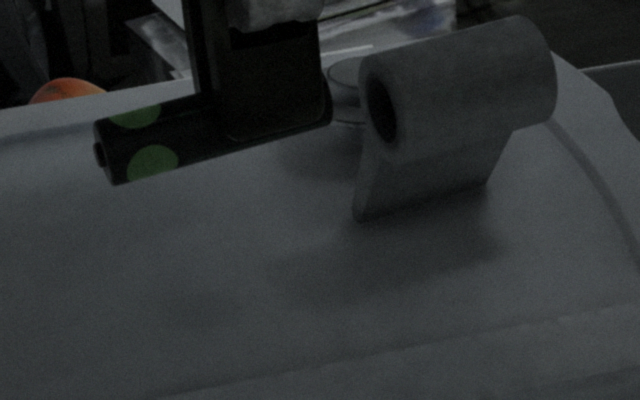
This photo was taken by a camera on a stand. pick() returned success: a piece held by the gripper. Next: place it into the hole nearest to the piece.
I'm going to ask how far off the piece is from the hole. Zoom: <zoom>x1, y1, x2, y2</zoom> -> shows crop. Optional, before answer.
<zoom>90, 0, 480, 390</zoom>
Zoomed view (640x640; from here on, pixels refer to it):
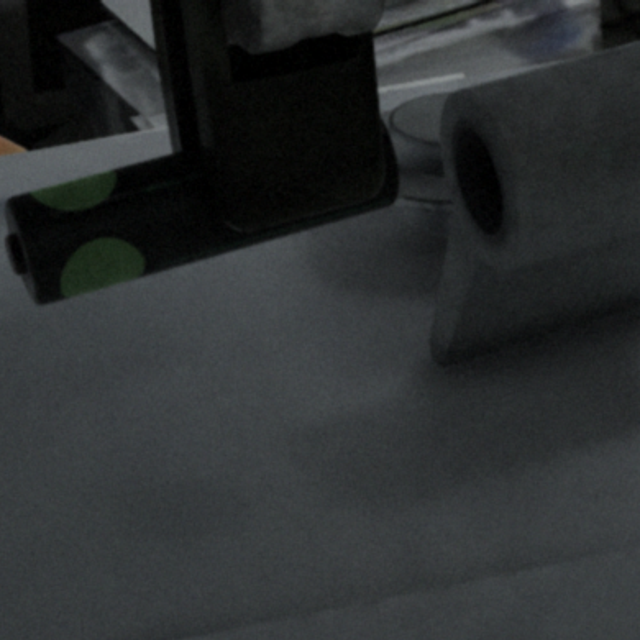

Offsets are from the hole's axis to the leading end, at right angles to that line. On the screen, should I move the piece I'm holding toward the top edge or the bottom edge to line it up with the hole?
bottom

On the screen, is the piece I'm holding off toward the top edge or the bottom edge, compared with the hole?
top

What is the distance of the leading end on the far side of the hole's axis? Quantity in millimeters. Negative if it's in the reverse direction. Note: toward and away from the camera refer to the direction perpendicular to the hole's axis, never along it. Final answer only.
-3.8

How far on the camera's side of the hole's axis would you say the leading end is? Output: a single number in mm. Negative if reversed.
3.8
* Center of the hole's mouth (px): (478, 181)
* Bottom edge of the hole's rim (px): (492, 235)
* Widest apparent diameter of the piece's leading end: 107 px
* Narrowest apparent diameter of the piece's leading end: 33 px
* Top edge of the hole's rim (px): (463, 127)
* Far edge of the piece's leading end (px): (365, 158)
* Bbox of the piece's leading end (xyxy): [360, 101, 403, 204]
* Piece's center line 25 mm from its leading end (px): (203, 202)
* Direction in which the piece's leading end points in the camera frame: [0.92, -0.28, 0.29]
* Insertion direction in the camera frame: [0.92, -0.28, 0.28]
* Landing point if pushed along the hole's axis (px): (474, 128)
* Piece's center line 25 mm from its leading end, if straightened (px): (203, 201)
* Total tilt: 0 degrees
